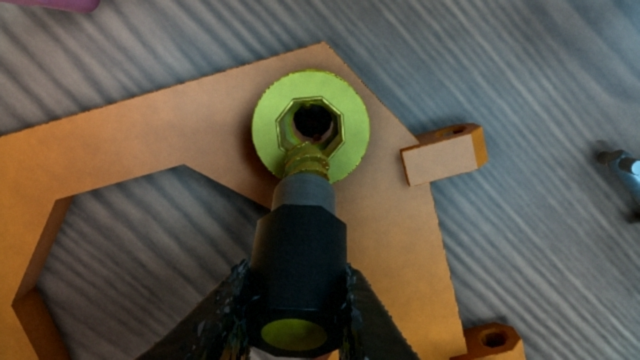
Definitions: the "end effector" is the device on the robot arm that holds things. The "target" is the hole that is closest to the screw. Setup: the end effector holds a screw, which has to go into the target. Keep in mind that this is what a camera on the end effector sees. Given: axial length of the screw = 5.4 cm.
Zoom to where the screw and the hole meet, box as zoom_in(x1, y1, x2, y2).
zoom_in(200, 70, 490, 360)
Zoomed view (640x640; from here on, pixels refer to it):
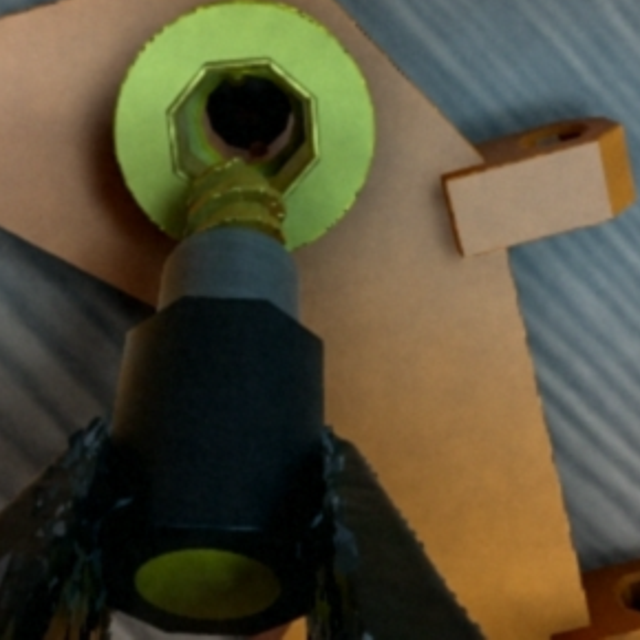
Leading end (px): (238, 189)
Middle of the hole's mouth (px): (243, 135)
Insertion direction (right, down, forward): [0.00, -0.27, 0.96]
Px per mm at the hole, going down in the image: 7.6
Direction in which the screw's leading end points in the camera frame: [0.03, -0.70, 0.71]
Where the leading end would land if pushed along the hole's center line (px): (239, 181)
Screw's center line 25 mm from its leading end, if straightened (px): (231, 241)
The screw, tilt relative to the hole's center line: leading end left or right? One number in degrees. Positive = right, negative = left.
1.7
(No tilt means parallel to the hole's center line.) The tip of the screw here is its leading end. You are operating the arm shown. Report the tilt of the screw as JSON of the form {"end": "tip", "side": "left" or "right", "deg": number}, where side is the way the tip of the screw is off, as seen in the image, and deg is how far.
{"end": "tip", "side": "right", "deg": 1.7}
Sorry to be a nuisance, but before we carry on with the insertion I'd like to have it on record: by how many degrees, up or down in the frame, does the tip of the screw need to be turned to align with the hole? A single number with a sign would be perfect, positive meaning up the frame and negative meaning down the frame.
-28.9°
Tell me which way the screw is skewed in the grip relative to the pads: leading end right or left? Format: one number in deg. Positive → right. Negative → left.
0.0
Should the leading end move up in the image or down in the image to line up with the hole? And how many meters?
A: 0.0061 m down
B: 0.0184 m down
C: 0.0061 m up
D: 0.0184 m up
C
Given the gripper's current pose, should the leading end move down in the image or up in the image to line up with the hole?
Up
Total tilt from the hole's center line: 28.9°
